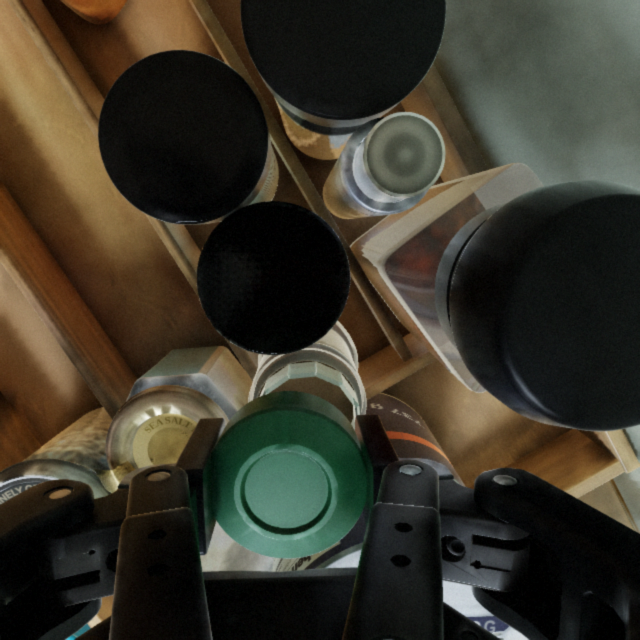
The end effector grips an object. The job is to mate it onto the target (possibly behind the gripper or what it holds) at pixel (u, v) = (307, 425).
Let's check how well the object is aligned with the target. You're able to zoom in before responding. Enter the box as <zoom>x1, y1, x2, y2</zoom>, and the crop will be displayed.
<zoom>130, 340, 370, 580</zoom>
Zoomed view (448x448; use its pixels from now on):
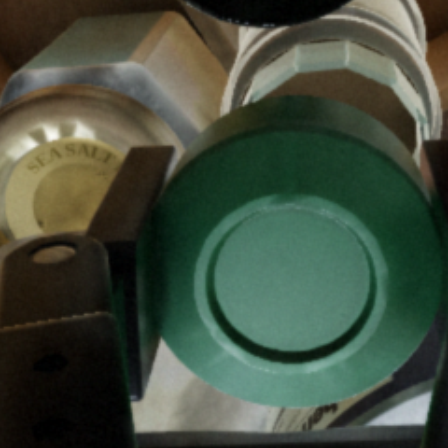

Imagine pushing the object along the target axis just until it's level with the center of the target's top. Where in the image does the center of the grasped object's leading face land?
(300, 169)

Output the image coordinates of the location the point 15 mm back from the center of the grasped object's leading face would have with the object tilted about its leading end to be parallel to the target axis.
(294, 271)

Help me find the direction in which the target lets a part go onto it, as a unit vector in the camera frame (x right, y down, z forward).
[-0.03, -0.17, 0.98]

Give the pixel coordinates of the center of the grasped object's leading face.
(297, 223)

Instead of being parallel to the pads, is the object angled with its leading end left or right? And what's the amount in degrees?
right, 2°

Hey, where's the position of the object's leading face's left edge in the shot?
(162, 221)

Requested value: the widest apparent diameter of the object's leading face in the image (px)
269 px

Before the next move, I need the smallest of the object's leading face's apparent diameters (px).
251 px

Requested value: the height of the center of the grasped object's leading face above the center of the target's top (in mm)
20.9 mm

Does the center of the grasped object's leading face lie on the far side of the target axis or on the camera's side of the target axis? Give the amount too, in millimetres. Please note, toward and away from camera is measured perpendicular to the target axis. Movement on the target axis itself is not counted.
far side, 2.0 mm

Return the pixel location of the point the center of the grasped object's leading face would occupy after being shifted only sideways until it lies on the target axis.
(332, 210)

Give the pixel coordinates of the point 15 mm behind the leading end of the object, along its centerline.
(292, 271)

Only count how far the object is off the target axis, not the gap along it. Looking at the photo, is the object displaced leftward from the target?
Yes
